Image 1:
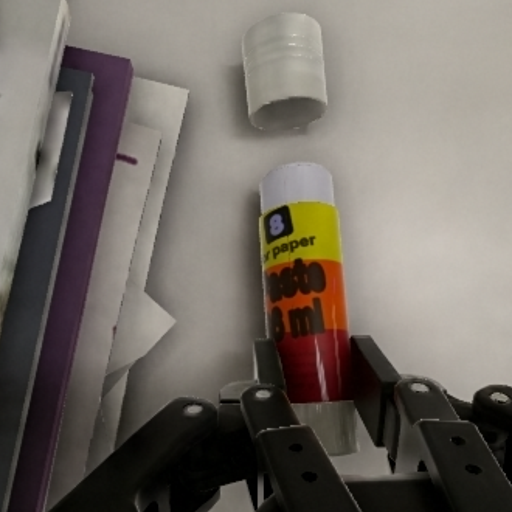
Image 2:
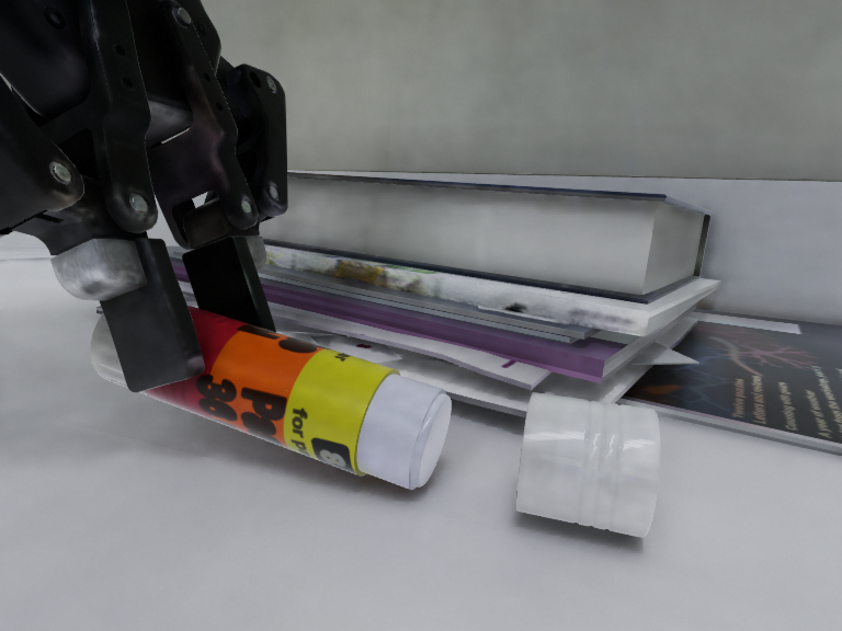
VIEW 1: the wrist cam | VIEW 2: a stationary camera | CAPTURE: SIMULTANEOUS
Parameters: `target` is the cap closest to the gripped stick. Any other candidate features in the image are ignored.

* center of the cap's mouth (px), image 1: (288, 114)
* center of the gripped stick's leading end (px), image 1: (295, 176)
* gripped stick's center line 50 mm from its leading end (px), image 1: (305, 307)
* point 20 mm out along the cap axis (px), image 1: (293, 168)
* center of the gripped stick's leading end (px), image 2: (436, 441)
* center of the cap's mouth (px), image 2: (525, 450)
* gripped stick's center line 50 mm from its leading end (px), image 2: (271, 385)
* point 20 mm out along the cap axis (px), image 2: (447, 436)
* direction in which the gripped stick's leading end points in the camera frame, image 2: [0.92, 0.26, -0.28]
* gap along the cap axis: 23 mm
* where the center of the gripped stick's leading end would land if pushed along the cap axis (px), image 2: (524, 457)
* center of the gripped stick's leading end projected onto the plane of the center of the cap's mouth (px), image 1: (289, 116)

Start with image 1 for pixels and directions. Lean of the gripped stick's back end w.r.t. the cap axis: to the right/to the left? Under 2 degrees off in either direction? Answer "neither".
neither

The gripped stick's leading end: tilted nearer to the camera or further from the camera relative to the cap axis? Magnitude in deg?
further, 8 degrees

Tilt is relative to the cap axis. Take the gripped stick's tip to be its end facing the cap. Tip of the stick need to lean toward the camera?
Yes

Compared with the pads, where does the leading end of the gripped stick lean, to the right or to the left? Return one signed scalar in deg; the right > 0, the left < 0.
-1

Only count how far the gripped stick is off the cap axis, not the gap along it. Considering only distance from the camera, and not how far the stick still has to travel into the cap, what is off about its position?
It is too far from the camera

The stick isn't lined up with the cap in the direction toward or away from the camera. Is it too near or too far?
Too far
